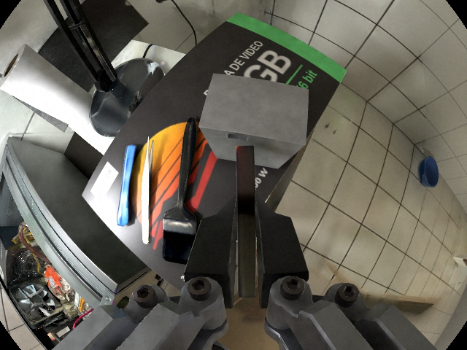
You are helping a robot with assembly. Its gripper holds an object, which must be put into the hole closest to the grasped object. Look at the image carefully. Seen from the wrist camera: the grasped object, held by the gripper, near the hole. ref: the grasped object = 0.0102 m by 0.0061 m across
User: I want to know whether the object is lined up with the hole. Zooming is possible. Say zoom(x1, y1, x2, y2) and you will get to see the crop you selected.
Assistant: zoom(190, 130, 290, 230)
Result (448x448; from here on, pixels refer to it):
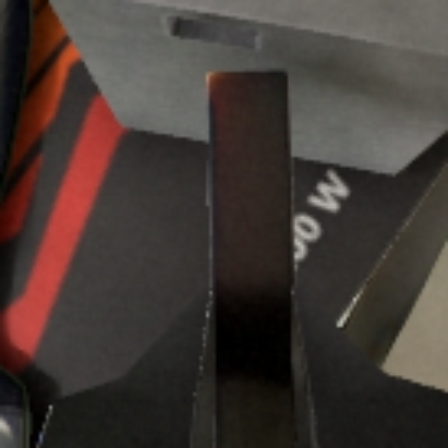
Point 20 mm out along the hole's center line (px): [185, 189]

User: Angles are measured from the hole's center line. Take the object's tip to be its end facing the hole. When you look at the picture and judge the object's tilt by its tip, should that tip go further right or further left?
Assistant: The tip should go further right.

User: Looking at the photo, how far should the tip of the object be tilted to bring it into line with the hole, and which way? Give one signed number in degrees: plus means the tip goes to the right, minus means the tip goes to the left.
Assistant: 11.3°
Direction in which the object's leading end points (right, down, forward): [-0.01, -0.99, 0.13]
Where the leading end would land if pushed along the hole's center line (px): [252, 47]
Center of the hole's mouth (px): [215, 33]
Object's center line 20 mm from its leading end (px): [251, 232]

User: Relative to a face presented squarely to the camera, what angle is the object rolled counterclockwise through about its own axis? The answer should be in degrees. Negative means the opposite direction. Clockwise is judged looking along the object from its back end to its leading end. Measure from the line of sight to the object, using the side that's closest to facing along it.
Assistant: -0.5

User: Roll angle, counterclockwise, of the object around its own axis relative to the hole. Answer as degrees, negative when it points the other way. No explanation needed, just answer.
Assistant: +1.0
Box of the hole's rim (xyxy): [166, 15, 263, 51]
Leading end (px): [247, 75]

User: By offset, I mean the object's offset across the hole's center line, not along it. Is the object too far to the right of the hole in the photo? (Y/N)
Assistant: Y

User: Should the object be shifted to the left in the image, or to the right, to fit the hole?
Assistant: It should be shifted to the left.
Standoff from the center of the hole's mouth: 3.8 mm

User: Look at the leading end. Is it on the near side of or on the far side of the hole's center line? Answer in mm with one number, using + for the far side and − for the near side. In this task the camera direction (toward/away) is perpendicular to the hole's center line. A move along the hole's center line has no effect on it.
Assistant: +2.7
